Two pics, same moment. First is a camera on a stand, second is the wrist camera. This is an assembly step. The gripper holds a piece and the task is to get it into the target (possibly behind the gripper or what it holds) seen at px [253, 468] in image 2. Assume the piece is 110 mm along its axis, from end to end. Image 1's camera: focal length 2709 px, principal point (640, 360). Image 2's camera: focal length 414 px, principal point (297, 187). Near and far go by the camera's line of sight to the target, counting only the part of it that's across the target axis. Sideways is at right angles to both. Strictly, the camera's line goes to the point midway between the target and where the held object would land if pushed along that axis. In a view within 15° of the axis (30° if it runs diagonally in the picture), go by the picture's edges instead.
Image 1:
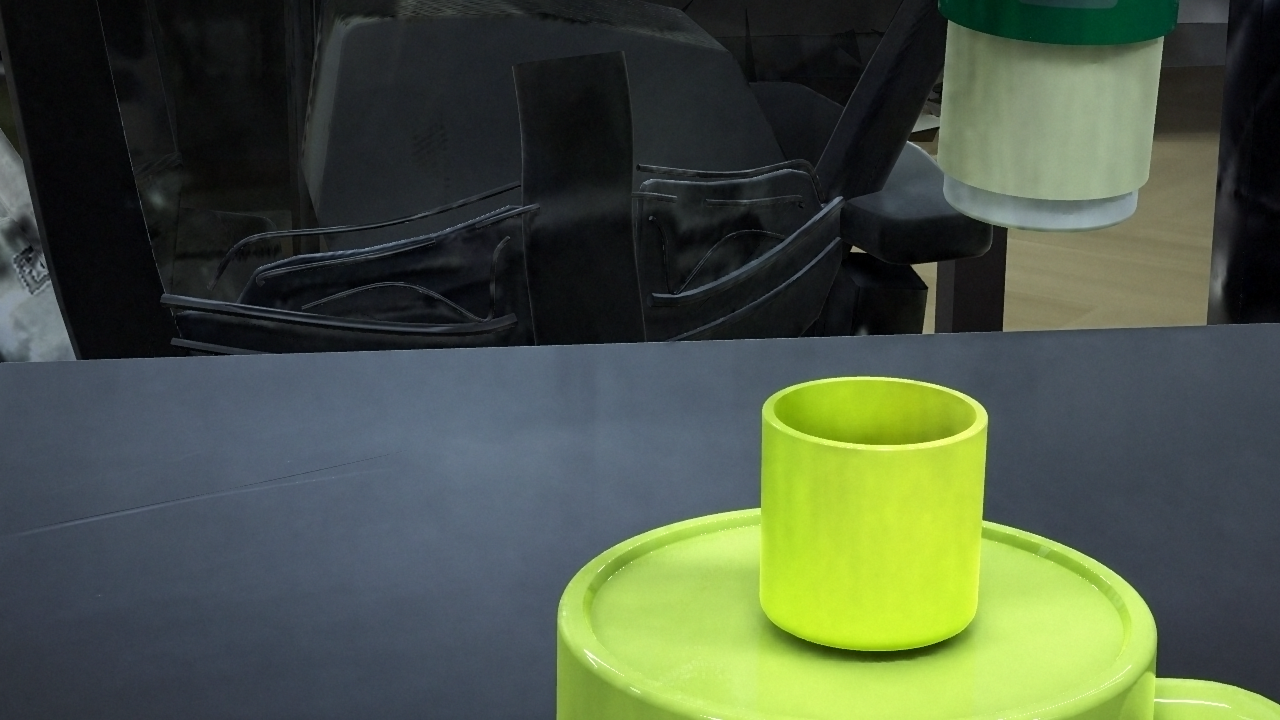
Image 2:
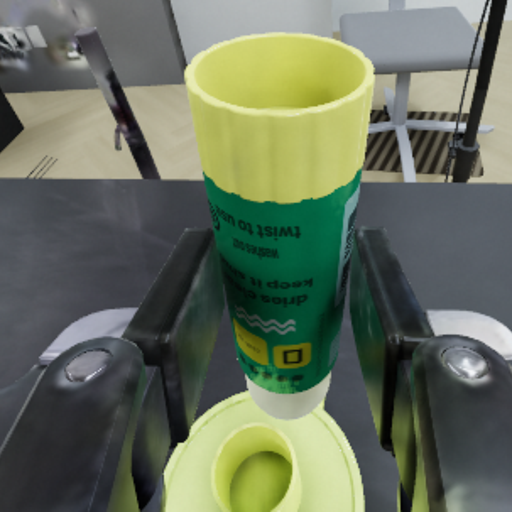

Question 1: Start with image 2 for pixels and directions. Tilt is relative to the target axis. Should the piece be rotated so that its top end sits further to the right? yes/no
no
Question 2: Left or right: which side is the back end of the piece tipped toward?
Right
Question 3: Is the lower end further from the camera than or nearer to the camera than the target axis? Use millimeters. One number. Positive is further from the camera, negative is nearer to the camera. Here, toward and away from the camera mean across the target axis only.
9.5
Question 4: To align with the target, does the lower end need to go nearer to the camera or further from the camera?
Nearer
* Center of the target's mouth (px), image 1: (874, 411)
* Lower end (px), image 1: (1038, 203)
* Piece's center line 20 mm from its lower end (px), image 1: (1053, 53)
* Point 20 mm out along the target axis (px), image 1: (879, 270)
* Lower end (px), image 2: (288, 380)
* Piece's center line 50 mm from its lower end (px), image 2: (286, 290)
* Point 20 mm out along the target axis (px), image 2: (244, 449)
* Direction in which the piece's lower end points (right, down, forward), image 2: [0.00, 0.76, 0.65]
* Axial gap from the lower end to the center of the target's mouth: 32.2 mm
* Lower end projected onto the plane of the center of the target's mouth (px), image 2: (296, 418)
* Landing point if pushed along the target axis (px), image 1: (1026, 438)
